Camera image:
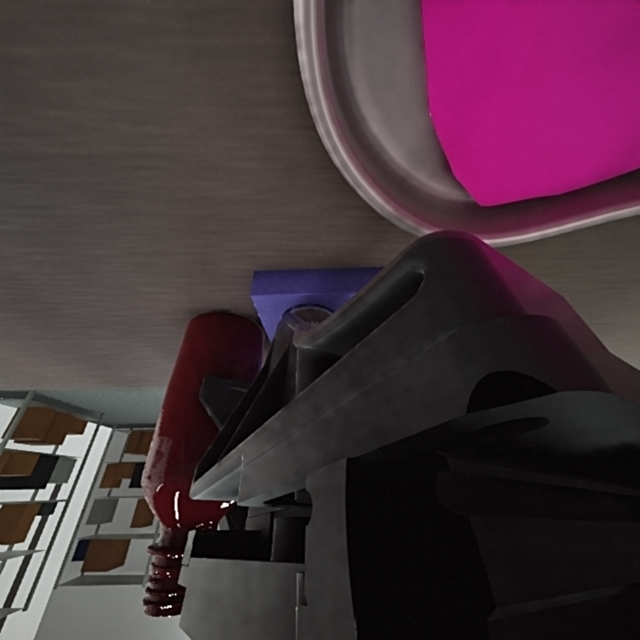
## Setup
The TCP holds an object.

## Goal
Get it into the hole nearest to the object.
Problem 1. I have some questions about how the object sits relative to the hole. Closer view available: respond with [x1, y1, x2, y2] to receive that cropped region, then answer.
[260, 270, 370, 380]
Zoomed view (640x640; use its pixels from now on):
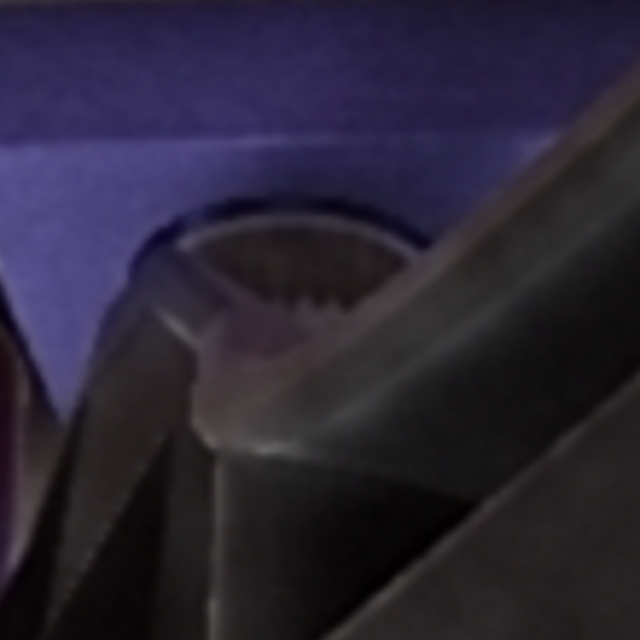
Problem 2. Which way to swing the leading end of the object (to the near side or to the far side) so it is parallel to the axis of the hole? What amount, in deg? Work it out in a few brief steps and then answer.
If it were straight, the object would be seen about 59° from end-on
It's seen about 51° from end-on
Its tail end leans 59 - 51 = 8° to the near side, so its leading end points to the far side
Final answer: 8° to the near side
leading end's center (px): (289, 319)
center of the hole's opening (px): (290, 287)
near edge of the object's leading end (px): (290, 209)
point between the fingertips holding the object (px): (291, 330)
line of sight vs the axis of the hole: 58°
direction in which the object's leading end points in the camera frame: [-0.04, -0.77, 0.64]
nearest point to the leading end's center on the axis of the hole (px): (289, 322)
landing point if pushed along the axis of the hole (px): (289, 283)
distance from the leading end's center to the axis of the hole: 0.6 mm
